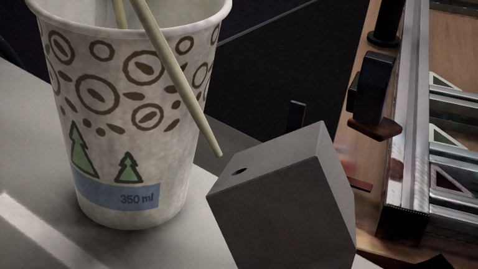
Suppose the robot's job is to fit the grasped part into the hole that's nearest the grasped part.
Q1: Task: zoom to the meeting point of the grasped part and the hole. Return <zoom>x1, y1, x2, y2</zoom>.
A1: <zoom>180, 80, 320, 220</zoom>
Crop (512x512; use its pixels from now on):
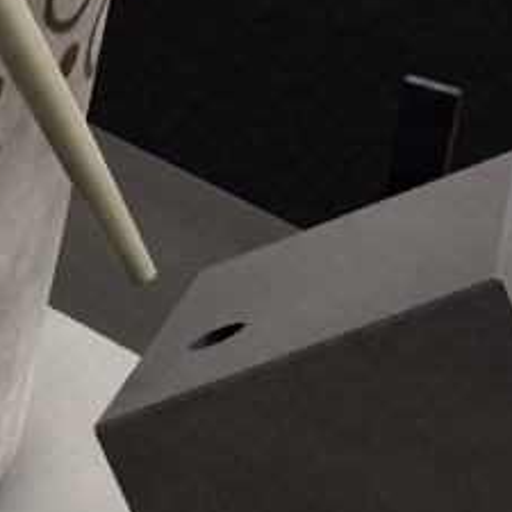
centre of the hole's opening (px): (216, 336)
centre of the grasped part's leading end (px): (146, 282)
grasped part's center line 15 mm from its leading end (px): (77, 151)
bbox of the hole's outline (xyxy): [186, 322, 245, 351]
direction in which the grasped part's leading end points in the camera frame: [0.46, 0.89, 0.03]
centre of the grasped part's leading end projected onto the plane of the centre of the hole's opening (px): (180, 357)
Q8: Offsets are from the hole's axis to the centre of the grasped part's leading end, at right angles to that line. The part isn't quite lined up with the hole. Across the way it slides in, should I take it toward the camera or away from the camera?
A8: away
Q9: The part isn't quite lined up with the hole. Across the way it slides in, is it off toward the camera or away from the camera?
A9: toward
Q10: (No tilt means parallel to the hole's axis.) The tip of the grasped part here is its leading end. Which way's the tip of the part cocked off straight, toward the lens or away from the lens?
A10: Toward
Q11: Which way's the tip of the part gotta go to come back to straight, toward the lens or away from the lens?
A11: Away
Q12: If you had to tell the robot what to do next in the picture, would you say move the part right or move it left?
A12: I'd say move it right.
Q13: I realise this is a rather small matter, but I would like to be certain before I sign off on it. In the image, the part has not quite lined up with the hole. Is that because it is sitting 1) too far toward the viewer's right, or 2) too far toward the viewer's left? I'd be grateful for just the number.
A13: 2
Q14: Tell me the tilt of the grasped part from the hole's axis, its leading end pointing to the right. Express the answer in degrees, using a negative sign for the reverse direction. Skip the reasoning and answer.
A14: 4
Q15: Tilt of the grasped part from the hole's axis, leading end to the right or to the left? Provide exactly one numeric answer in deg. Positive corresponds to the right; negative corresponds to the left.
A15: 4
